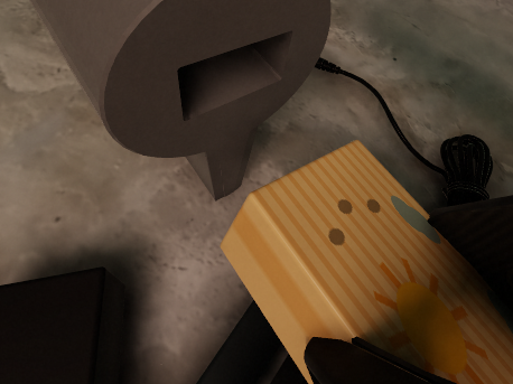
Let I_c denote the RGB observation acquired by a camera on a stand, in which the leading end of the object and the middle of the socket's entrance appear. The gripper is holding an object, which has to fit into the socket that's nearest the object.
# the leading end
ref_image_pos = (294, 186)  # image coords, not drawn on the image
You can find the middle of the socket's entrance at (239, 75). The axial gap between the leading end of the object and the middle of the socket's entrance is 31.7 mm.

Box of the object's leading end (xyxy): [217, 137, 358, 245]
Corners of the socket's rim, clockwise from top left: (176, 68), (293, 29), (281, 79), (183, 121)
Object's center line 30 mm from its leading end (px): (410, 332)
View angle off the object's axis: 77°
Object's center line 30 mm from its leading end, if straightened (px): (410, 331)
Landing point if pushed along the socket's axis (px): (206, 76)
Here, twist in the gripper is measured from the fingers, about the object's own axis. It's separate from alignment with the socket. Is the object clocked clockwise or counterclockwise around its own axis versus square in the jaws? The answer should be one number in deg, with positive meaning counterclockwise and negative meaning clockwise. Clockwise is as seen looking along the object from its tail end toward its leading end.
-14
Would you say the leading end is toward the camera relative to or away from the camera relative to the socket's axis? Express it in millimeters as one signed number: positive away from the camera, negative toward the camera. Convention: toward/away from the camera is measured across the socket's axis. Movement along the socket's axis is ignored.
-7.2
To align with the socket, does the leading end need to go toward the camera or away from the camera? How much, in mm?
Away, 7.2 mm
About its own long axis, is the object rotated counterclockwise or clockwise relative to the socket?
Clockwise
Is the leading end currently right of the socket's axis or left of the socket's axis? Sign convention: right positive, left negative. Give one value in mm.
-6.1
